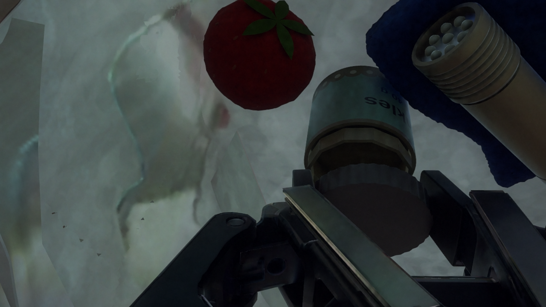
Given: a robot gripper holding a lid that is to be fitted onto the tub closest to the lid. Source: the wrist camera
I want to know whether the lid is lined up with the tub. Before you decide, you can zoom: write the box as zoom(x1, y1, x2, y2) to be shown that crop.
zoom(240, 60, 480, 300)
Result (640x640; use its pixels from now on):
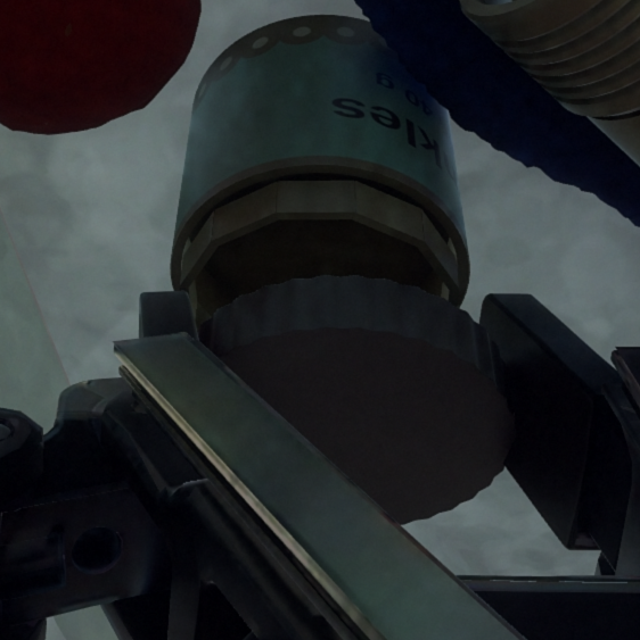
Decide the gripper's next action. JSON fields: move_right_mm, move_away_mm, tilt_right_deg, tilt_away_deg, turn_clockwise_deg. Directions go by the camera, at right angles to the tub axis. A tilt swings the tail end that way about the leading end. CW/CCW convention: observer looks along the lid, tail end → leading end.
{"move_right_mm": -3.3, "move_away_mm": -7.2, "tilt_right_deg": 0, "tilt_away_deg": 0, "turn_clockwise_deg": 0}
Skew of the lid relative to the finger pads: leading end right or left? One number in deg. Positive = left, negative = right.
-9
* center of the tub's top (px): [315, 313]
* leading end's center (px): [338, 386]
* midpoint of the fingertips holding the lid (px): [326, 346]
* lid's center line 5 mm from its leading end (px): [338, 412]
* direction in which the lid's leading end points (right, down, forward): [0.15, -0.69, 0.71]
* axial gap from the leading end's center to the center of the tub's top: 8.4 mm
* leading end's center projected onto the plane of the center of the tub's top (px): [337, 345]
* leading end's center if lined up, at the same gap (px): [315, 355]
